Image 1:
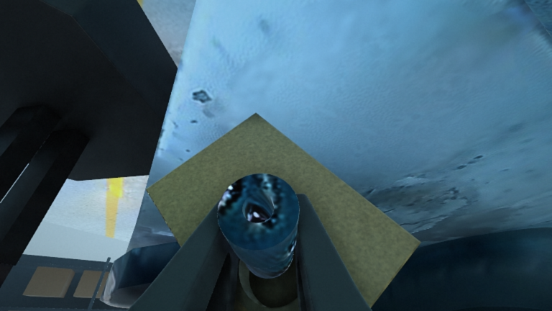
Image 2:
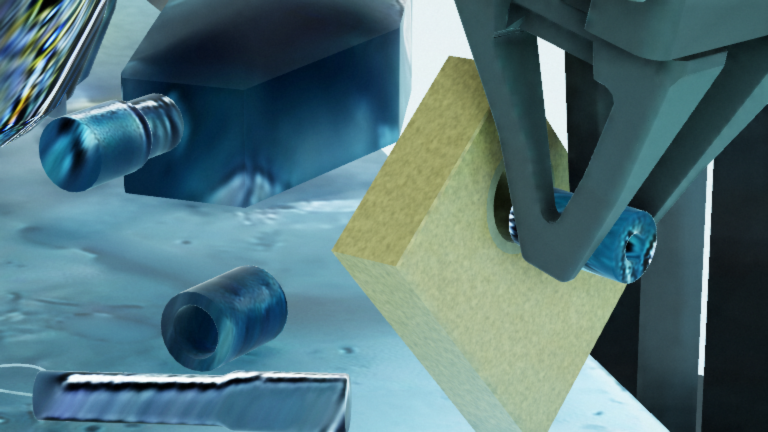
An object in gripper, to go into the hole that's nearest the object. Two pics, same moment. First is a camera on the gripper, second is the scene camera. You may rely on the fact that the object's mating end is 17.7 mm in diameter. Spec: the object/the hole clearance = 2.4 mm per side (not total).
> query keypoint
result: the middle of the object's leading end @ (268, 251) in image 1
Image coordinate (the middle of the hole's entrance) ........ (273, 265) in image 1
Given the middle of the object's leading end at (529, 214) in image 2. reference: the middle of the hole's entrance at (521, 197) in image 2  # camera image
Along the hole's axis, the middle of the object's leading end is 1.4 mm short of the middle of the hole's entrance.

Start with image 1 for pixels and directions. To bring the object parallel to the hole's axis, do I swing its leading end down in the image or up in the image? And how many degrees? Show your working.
Leading end at (268, 251)
30 mm back along its center line: (259, 212)
If it were straight, that would be at (251, 220)
The difference has a component of 8.1 px up in the image
At about 4.33 px/mm, that's 8.1 / 4.33 = 1.9 mm
Its back end leans asin(1.9 / 30) = 4° that way, so its leading end points down in the image
Answer: 4 deg up
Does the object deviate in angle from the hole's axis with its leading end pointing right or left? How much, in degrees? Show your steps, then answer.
Leading end at (268, 251)
30 mm back along its center line: (259, 212)
If it were straight, that would be at (251, 220)
The difference has a component of 7.6 px right
At about 4.39 px/mm, that's 7.6 / 4.39 = 1.7 mm
Its back end leans asin(1.7 / 30) = 3° that way, so its leading end points left
Answer: 3 deg left
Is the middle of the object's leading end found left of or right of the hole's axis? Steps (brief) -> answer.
Leading end at (268, 251), hole at (273, 265)
Gap along the axis ≈ 1.4 mm
Pushed straight in, it lands at (269, 252)
Its miss has a component of 4.4 px left
Scale that way ≈ 3.03 px/mm
Offset = 4.4 / 3.03 = 1.5 mm
Answer: left
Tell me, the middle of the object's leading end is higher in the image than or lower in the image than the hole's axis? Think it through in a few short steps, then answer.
Leading end at (268, 251), hole at (273, 265)
Gap along the axis ≈ 1.4 mm
Pushed straight in, it lands at (269, 252)
Its miss has a component of 13.9 px up in the image
Scale that way ≈ 3.28 px/mm
Offset = 13.9 / 3.28 = 4.2 mm
Answer: higher
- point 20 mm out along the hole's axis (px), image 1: (264, 251)
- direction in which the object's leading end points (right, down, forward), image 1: [0.05, 0.62, 0.79]
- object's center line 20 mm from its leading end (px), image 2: (593, 234)
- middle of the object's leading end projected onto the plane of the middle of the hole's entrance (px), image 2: (524, 213)
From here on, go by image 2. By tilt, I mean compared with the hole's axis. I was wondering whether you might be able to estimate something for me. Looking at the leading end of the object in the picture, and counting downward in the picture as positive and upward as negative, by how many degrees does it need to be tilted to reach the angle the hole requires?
+4°
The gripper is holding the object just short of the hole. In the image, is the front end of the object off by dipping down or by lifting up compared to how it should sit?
up
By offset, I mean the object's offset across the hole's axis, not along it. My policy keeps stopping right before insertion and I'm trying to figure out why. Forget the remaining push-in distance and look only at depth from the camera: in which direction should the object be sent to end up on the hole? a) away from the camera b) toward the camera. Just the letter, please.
b
